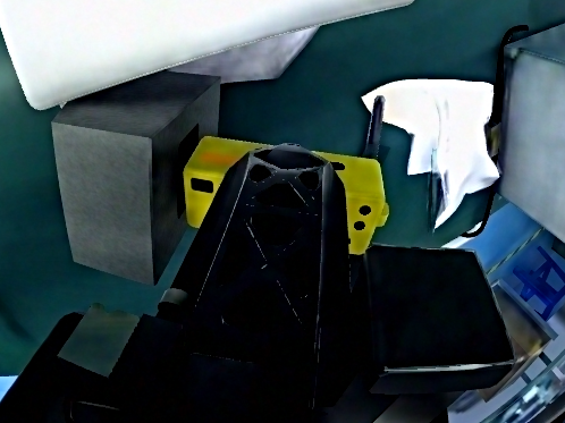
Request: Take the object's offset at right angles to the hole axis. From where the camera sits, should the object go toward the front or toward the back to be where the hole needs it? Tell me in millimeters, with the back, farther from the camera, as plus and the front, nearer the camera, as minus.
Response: +3 mm

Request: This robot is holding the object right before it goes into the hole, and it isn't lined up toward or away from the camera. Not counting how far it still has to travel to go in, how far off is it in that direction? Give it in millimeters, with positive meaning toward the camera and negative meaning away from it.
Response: +3 mm

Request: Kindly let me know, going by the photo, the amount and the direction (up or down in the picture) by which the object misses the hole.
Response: Down, 3 mm

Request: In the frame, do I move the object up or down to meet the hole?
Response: up

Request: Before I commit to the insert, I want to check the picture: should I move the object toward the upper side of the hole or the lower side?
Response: Move it toward the upper side in the picture.

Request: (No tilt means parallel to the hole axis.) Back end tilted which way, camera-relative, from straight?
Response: Toward the camera.

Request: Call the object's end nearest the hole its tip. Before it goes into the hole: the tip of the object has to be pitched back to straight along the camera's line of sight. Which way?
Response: Toward the lens

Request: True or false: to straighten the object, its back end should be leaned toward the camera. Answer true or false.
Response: false
